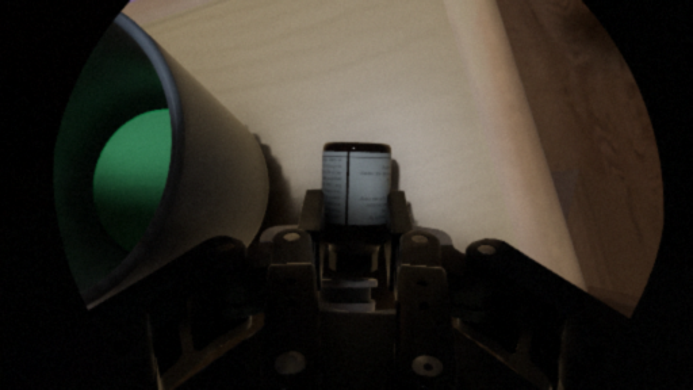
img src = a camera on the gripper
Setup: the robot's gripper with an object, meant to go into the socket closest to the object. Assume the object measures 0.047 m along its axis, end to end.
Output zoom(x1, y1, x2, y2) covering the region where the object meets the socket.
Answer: zoom(250, 120, 480, 350)
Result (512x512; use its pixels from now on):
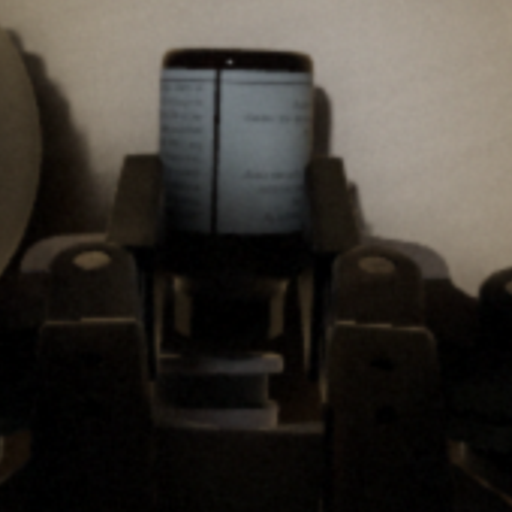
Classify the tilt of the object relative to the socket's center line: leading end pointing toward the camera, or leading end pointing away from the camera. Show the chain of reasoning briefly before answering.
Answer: If it were straight, the object would be seen about 88° from end-on
It's seen about 78° from end-on
Its tail end leans 88 - 78 = 10° toward the camera, so its leading end points away from the camera
So: away
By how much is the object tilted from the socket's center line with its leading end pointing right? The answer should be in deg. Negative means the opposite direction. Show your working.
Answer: Leading end at (228, 330)
30 mm back along its center line: (234, 154)
If it were straight, that would be at (232, 155)
The difference has a component of 1.4 px right
At about 5.85 px/mm, that's 1.4 / 5.85 = 0.2 mm
Its tail end leans asin(0.2 / 30) = 0° that way
So: 0
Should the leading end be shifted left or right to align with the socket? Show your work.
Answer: Leading end at (228, 330), socket at (209, 354)
Gap along the axis ≈ 4.0 mm
Pushed straight in, it lands at (228, 354)
Its miss has a component of 18.5 px right
Scale that way ≈ 5.88 px/mm
Offset = 18.5 / 5.88 = 3.1 mm
So: left
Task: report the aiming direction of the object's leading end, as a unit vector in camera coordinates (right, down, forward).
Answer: [-0.03, 1.00, 0.07]
